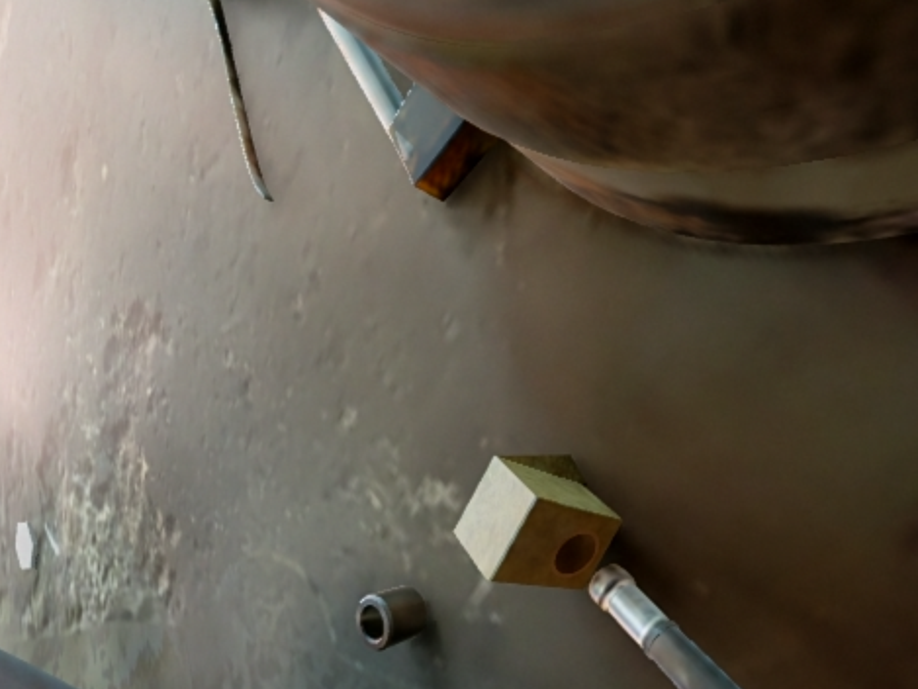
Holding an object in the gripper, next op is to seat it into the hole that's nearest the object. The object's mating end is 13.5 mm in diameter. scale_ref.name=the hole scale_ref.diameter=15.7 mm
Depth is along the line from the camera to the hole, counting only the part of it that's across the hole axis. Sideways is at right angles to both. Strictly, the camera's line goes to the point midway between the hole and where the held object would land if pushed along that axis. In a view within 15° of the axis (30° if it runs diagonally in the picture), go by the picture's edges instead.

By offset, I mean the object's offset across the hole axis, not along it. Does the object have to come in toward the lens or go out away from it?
in
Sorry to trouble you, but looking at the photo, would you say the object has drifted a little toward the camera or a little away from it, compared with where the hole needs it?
away
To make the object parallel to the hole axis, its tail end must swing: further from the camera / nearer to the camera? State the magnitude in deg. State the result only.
nearer, 1 degree
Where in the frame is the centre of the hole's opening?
[575, 554]
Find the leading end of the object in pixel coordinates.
[603, 578]
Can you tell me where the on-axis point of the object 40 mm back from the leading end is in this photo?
[683, 662]
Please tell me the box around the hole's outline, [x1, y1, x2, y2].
[554, 533, 596, 574]
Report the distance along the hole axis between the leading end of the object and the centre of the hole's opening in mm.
9.9 mm
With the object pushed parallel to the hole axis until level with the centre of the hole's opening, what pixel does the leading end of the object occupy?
[587, 562]
